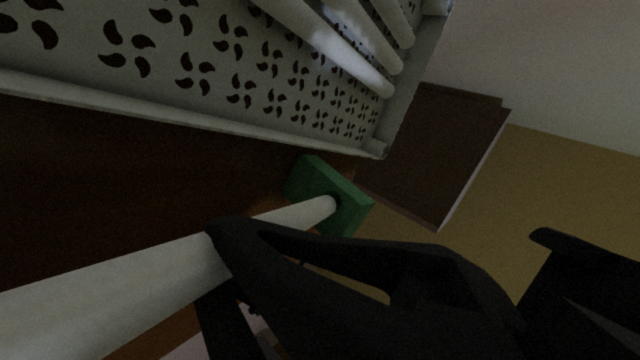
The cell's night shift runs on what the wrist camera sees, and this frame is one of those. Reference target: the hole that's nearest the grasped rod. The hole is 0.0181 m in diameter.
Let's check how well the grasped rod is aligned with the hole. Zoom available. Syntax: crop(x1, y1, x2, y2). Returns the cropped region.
crop(270, 150, 370, 250)
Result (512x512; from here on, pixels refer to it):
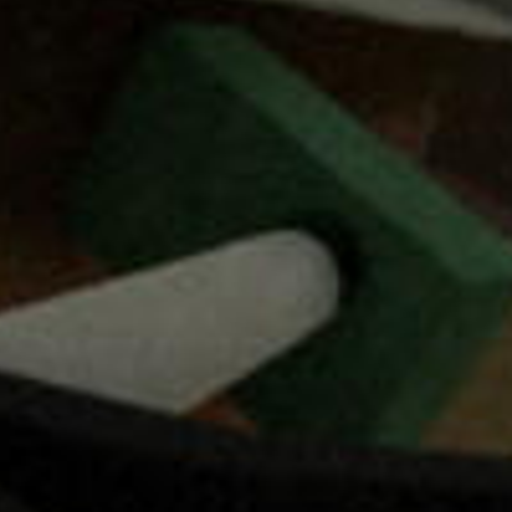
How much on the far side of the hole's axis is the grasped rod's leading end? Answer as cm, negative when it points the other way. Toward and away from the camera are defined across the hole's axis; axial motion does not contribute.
+0.24
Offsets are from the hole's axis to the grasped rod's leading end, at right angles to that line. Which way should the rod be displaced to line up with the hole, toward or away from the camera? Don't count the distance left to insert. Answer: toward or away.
toward
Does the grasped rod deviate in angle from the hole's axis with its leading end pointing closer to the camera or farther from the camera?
farther
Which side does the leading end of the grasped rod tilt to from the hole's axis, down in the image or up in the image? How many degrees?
up, 4°
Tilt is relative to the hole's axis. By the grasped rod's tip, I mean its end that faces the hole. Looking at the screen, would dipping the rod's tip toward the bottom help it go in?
Yes
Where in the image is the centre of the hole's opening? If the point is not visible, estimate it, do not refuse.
(315, 262)
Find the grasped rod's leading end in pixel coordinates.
(288, 283)
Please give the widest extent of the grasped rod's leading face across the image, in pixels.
107 px
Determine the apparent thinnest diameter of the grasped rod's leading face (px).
100 px
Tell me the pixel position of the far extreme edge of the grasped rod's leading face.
(239, 292)
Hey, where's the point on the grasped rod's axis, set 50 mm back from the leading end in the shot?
(168, 337)
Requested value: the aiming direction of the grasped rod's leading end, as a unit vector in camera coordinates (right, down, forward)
[0.32, -0.03, 0.95]
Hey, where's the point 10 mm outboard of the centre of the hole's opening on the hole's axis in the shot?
(280, 267)
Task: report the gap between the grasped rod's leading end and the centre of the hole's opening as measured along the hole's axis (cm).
0.53 cm
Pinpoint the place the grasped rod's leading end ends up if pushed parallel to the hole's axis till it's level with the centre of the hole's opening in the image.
(306, 279)
